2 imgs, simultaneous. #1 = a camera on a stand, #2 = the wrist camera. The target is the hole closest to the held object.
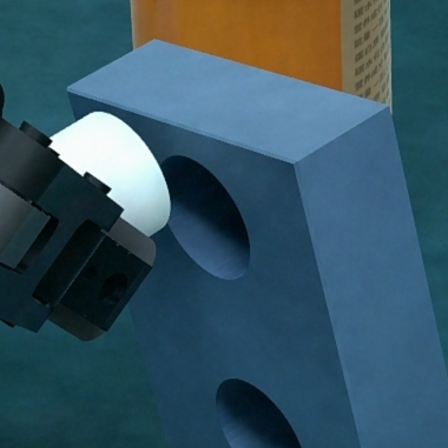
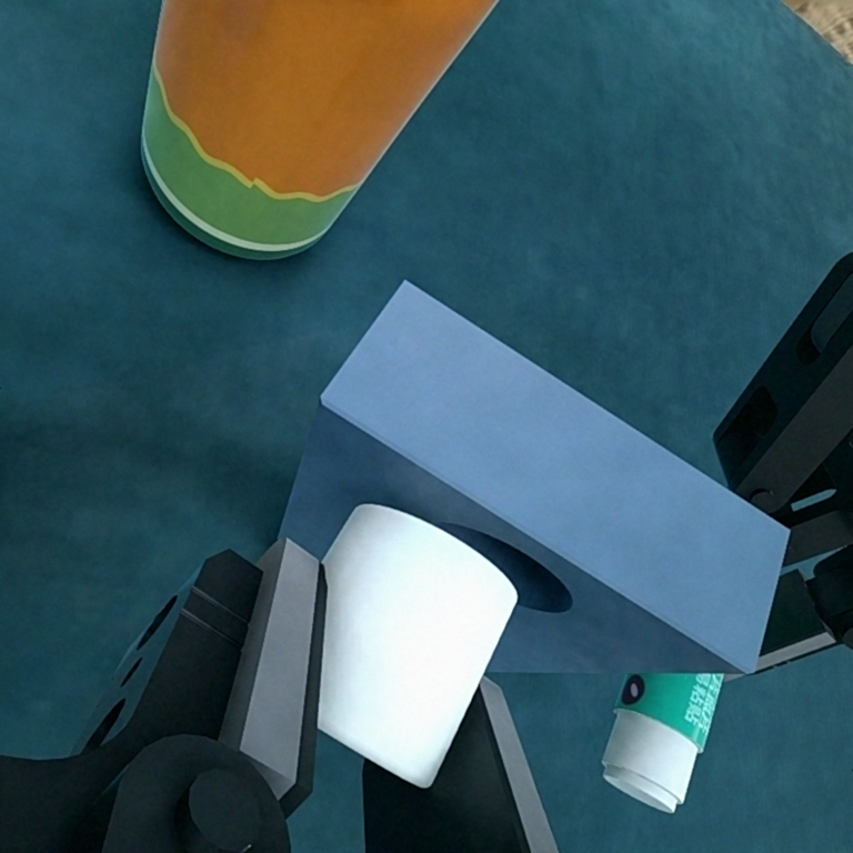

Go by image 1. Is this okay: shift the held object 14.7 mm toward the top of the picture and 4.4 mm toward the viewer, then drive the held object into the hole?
No. That move goes the wrong way. Move the held object 14.7 mm toward the bottom of the picture and 4.4 mm toward the viewer. Then slide it straight in.
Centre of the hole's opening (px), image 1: (202, 217)
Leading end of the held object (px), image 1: (125, 171)
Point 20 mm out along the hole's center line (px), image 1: (120, 267)
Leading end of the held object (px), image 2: (433, 555)
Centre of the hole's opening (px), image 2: (493, 569)
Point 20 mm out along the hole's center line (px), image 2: (435, 690)
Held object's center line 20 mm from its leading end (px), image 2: (357, 695)
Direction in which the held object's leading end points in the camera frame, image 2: [0.47, -0.78, 0.41]
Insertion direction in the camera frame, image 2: [0.47, -0.77, 0.44]
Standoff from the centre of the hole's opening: 6.5 mm
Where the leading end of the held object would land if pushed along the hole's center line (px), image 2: (454, 516)
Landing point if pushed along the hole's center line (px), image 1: (152, 155)

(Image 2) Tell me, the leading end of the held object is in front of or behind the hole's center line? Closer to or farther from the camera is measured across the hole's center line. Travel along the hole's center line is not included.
In front
